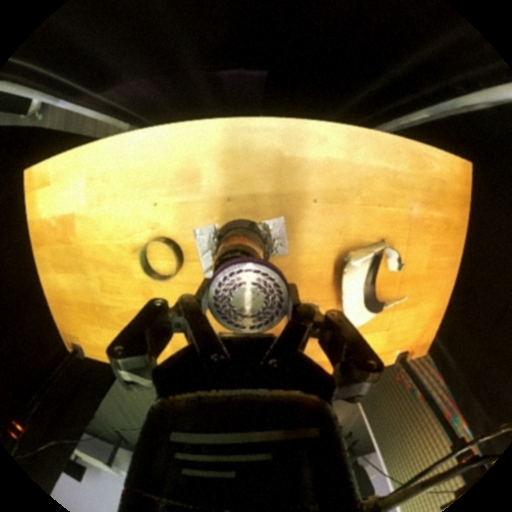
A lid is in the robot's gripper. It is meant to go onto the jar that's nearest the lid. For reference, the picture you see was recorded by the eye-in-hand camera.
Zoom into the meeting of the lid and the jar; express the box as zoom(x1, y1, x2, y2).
zoom(150, 210, 320, 380)
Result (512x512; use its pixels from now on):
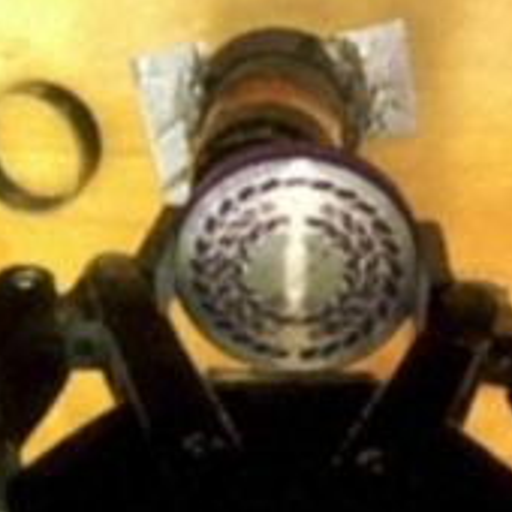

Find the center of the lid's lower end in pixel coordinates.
(296, 258)

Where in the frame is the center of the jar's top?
(260, 205)

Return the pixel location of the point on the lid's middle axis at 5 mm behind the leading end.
(296, 267)

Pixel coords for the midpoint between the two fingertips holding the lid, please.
(297, 234)

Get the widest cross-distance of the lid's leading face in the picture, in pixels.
246 px

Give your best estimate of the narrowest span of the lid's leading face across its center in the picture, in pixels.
218 px

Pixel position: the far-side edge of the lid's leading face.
(282, 358)

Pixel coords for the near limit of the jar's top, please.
(268, 136)

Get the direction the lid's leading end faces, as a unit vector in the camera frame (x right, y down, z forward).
[-0.01, -0.28, 0.96]

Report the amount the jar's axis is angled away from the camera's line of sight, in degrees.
24 degrees

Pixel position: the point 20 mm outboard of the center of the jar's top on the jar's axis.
(256, 226)

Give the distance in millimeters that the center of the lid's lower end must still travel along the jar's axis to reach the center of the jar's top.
Hard to tell from this far: probably 88 to 116 mm. A closer look would settle it.

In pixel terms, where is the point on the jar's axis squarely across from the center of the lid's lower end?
(236, 334)

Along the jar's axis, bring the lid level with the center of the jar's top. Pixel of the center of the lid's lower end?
(302, 147)

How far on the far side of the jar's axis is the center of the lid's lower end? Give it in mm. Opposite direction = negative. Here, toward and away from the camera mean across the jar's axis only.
-27.2

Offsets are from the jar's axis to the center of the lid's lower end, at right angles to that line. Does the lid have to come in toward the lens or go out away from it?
out

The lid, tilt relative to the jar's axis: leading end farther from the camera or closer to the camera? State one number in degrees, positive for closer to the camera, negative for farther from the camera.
-2
